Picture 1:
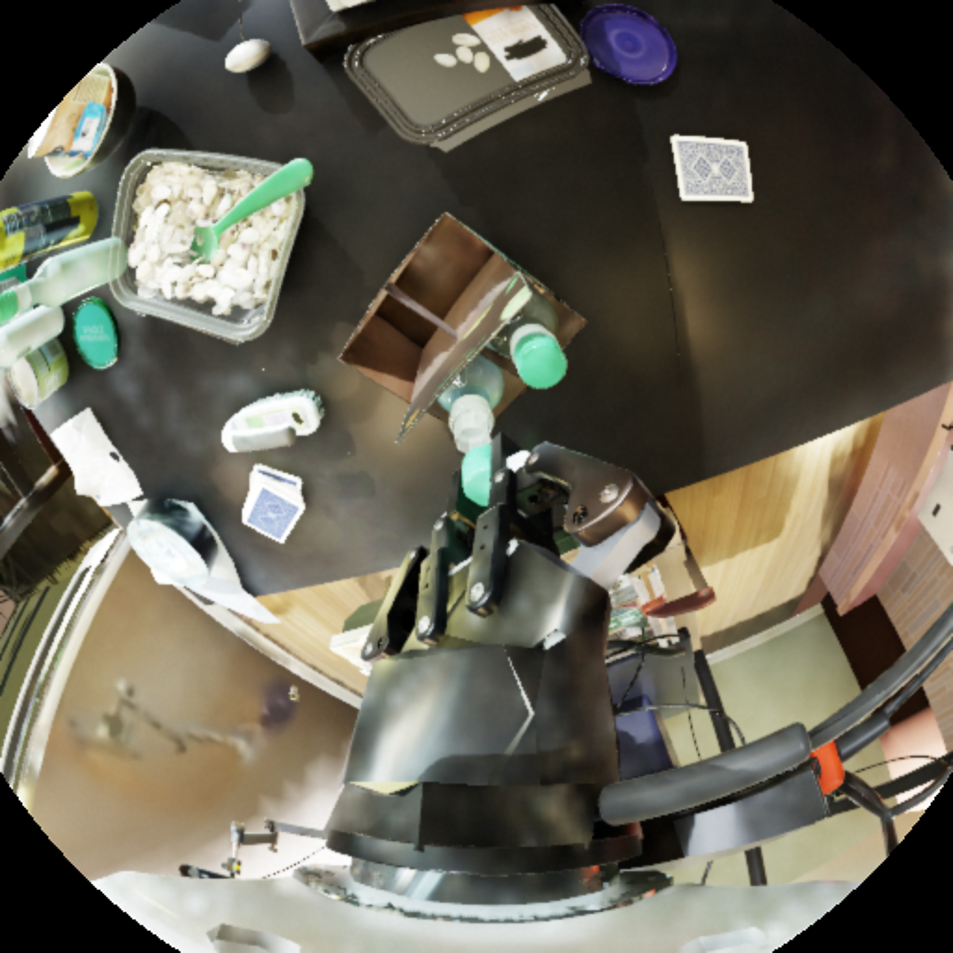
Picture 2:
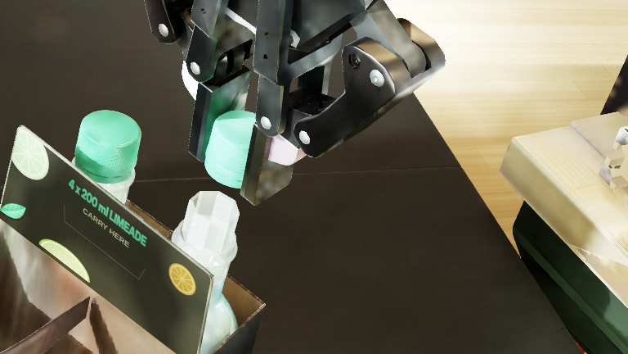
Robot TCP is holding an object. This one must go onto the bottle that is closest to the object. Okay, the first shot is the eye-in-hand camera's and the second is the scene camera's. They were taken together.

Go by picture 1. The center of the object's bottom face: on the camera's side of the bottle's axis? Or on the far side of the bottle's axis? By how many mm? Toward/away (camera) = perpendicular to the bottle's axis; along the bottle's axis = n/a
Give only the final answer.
far side, 5.5 mm
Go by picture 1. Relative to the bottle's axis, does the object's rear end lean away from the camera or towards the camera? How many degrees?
towards, 0.5 degrees
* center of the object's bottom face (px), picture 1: [485, 464]
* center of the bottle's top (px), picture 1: [472, 440]
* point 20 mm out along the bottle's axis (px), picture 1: [474, 462]
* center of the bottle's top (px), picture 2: [214, 206]
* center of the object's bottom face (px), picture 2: [235, 168]
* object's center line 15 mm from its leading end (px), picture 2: [243, 138]
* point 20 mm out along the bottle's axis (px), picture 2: [224, 167]
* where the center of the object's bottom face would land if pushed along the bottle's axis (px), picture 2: [227, 198]
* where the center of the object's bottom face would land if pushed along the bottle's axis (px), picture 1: [484, 447]
